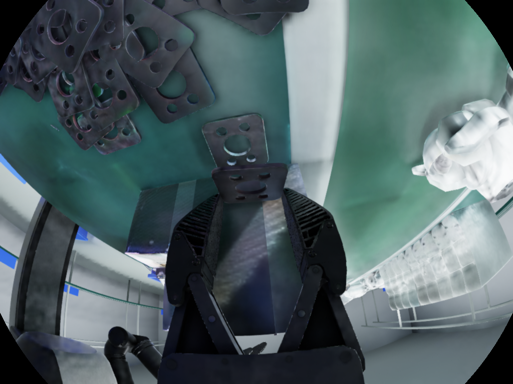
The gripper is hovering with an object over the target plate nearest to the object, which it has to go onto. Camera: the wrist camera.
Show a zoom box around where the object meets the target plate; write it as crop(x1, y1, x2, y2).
crop(140, 50, 330, 240)
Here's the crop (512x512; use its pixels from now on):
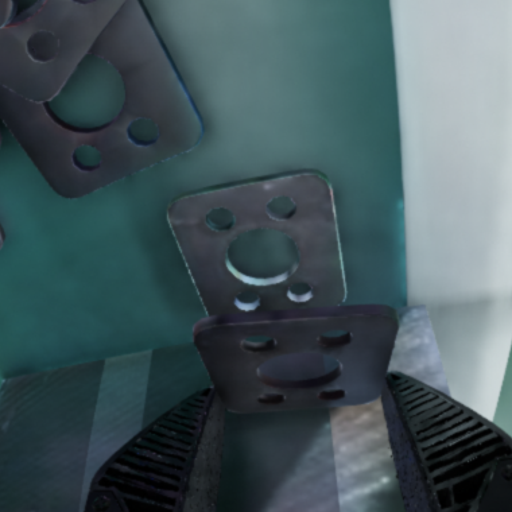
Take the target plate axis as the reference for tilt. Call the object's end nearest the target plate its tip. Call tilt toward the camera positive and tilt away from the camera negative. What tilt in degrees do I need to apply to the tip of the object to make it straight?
-13°
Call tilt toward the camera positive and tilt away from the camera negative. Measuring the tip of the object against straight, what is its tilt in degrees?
+13°
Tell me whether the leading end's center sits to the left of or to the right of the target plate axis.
right
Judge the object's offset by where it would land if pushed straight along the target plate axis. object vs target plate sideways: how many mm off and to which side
9.7 mm, right
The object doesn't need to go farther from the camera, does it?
No, it doesn't.
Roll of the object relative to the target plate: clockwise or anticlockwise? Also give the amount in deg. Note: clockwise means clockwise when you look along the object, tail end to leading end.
7 deg clockwise
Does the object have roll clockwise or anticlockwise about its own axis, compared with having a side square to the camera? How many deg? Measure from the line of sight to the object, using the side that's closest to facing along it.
0 deg
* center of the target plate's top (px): (262, 258)
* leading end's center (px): (298, 363)
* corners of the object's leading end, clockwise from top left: (186, 317), (402, 302), (378, 395), (226, 406)
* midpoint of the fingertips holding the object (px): (300, 380)
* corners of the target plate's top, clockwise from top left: (158, 201), (330, 168), (349, 307), (212, 329)
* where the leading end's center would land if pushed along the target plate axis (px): (292, 268)
